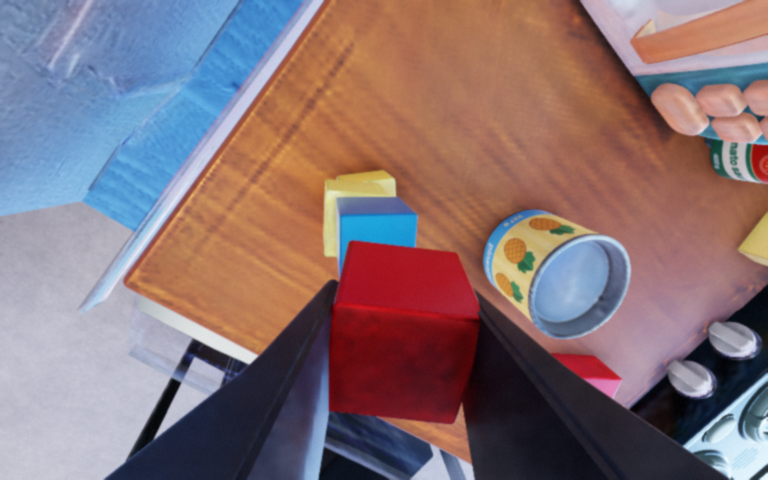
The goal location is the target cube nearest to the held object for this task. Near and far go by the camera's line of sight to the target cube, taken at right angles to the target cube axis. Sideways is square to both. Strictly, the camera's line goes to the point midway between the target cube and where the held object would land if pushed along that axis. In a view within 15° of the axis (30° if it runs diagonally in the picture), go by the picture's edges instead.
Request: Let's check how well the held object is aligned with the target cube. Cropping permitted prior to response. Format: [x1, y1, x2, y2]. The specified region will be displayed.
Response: [290, 120, 590, 420]
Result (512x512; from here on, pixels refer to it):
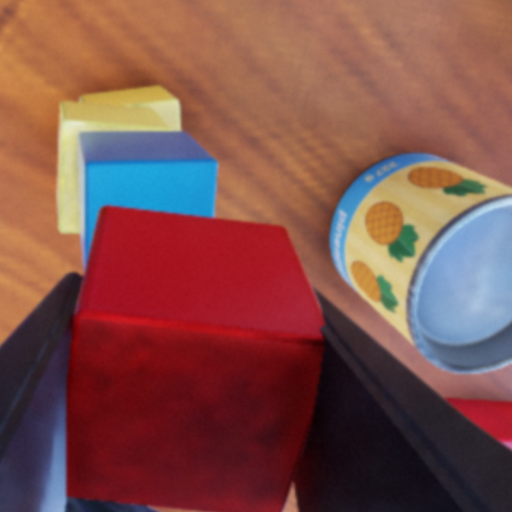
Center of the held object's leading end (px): (180, 292)
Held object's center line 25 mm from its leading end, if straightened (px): (224, 387)
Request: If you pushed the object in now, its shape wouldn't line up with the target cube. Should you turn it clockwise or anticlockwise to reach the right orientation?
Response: Turn it anticlockwise.
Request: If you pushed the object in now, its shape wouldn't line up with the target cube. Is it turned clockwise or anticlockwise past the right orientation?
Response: It's turned clockwise past it.
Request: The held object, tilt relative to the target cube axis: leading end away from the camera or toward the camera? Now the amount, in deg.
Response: 0°
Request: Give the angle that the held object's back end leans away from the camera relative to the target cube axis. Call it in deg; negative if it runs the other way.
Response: 0
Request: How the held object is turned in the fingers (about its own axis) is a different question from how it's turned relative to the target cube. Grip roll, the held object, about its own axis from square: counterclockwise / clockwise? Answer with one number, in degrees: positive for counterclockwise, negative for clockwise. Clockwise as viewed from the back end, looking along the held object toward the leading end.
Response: -6
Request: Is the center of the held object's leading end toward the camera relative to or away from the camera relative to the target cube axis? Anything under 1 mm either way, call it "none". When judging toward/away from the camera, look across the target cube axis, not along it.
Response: Toward
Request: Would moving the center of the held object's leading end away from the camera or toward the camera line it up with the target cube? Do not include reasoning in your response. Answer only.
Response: Away
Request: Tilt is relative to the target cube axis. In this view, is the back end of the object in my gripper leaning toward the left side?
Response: Yes
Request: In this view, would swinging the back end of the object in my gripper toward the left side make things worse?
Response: Yes
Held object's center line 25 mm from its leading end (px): (186, 402)
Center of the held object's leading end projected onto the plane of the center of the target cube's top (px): (146, 219)
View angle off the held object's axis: 33°
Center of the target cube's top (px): (151, 224)
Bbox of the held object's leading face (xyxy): [83, 200, 290, 371]
